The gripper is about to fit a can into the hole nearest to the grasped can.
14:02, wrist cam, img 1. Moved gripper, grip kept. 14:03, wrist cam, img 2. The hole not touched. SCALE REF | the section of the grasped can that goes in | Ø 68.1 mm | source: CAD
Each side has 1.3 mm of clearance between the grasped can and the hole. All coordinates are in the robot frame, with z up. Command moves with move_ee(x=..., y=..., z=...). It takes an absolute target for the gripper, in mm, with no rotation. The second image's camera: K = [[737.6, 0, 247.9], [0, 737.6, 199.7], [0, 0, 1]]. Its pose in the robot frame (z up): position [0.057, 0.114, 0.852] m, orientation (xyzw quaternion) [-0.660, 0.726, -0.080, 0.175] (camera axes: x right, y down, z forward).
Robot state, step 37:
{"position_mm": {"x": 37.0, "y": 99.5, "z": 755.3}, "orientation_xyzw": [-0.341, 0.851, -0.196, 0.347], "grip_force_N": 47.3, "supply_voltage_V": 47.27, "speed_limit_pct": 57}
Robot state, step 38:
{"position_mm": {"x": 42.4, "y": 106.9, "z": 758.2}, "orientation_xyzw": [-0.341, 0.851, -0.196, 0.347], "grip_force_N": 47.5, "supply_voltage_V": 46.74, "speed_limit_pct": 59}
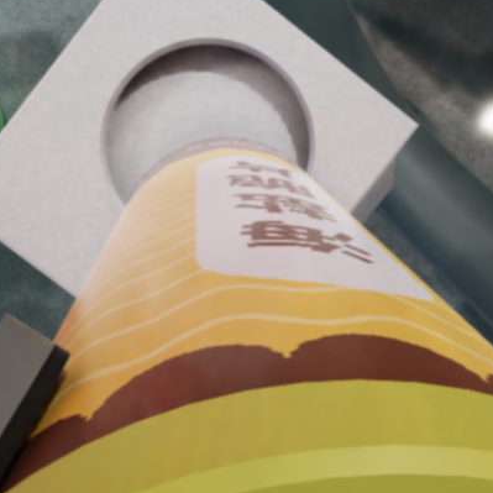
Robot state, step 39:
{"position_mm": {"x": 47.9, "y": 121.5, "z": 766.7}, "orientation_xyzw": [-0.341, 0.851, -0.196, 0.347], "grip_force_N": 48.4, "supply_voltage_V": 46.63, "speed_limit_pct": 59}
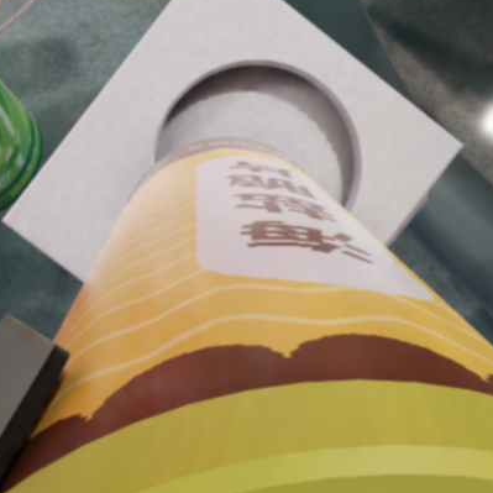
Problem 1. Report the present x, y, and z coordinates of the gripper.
{"x": 47.9, "y": 121.5, "z": 766.7}

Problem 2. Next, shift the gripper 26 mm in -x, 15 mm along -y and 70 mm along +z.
move_ee(x=21.9, y=106.5, z=836.7)

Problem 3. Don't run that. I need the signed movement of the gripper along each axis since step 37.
{"x": 10.9, "y": 22.0, "z": 11.4}
